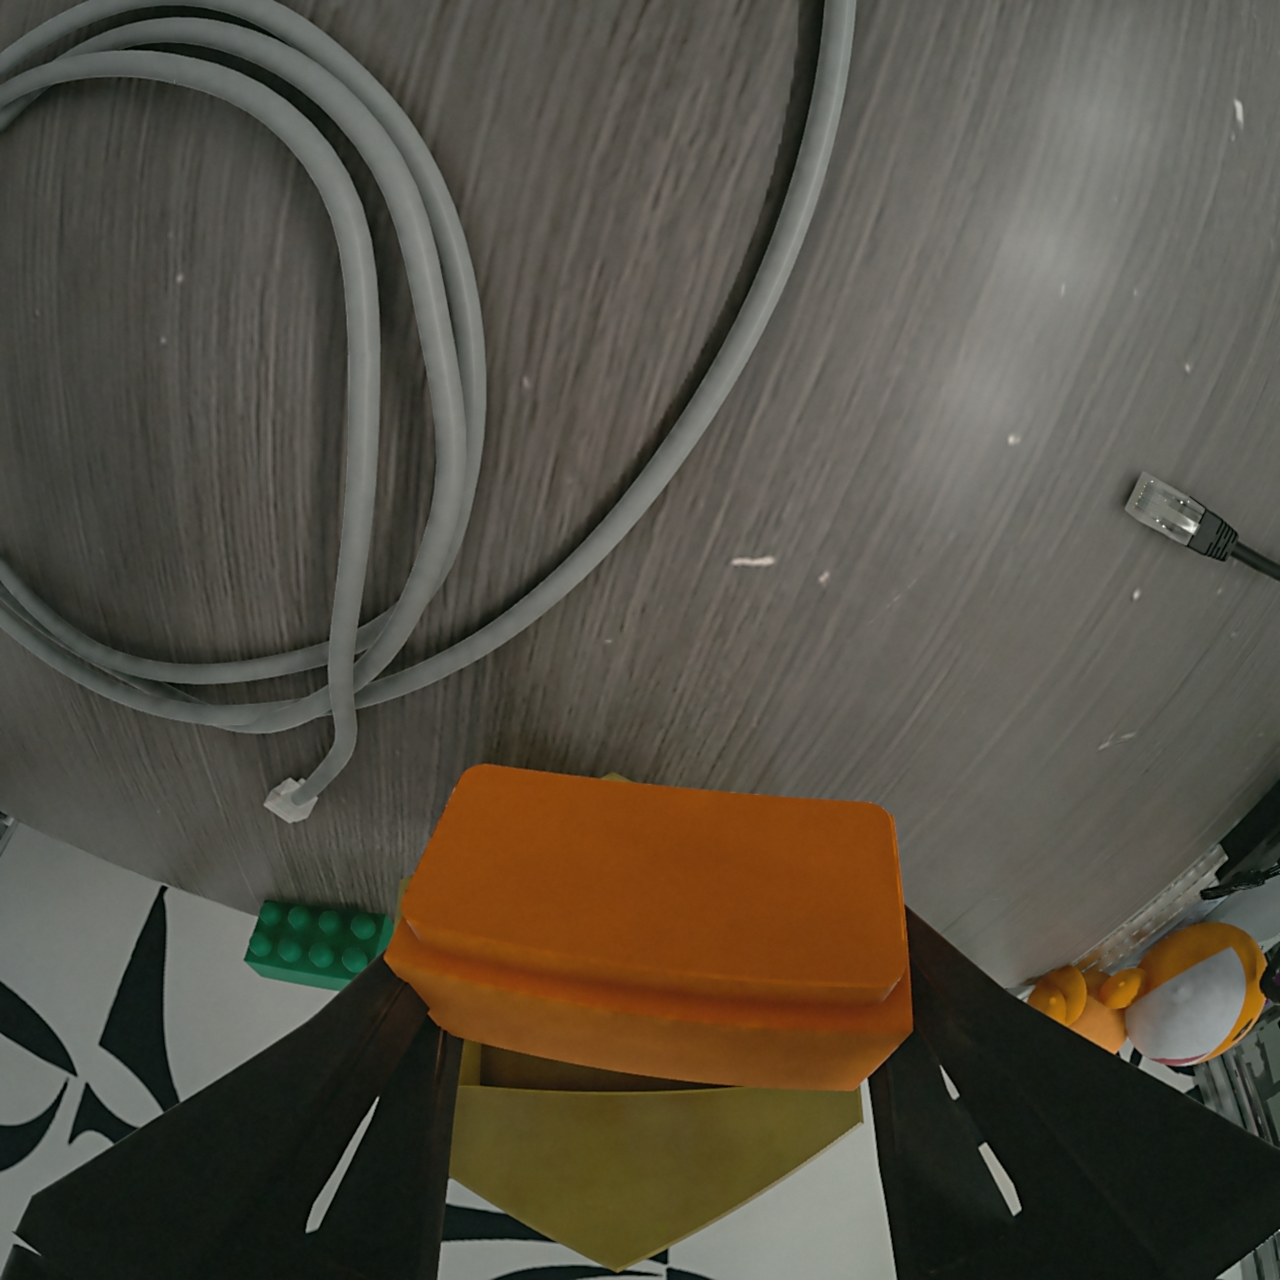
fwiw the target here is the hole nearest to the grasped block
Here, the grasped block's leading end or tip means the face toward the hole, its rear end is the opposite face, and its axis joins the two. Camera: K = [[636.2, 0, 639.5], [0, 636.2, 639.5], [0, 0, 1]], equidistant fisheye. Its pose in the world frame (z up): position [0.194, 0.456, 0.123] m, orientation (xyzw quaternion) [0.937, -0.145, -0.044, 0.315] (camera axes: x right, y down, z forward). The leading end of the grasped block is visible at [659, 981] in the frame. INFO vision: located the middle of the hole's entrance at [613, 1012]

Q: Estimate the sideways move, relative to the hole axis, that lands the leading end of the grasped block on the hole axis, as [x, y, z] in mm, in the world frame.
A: [-9.6, 2.1, 2.1]
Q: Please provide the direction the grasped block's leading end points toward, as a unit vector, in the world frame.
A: [-0.27, -0.96, 0.02]
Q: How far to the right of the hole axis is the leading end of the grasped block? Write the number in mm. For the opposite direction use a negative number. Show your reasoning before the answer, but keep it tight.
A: Leading end at [659, 981], hole at [613, 1012]
Gap along the axis ≈ 31.2 mm
Pushed straight in, it lands at [660, 1002]
Its miss has a component of 47.1 px to the right
Scale that way ≈ 4.82 px/mm
Offset = 47.1 / 4.82 = 9.8 mm
So: 9.8
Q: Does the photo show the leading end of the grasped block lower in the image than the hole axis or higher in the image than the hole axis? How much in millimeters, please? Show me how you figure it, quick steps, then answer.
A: Leading end at [659, 981], hole at [613, 1012]
Gap along the axis ≈ 31.2 mm
Pushed straight in, it lands at [660, 1002]
Its miss has a component of 10.6 px toward the top of the picture
Scale that way ≈ 4.53 px/mm
Offset = 10.6 / 4.53 = 2.3 mm
So: higher, 2.3 mm
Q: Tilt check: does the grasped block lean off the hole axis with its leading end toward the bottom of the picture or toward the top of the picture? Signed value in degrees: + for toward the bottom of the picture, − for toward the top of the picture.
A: 15
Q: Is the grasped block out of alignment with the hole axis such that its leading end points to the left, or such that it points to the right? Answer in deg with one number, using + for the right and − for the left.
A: 0
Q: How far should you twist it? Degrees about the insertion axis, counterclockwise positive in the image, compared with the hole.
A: +10
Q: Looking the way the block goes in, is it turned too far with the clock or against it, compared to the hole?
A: With it
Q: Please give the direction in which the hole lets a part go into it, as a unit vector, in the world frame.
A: [-0.26, -0.94, -0.24]
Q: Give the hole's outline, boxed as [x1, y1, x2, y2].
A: [453, 925, 779, 1085]
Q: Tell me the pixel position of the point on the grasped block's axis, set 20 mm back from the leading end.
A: [658, 925]
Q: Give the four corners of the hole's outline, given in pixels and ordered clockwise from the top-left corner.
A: [463, 929], [766, 925], [779, 1085], [453, 1085]
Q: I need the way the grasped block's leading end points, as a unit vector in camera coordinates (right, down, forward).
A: [0.03, 0.81, 0.58]
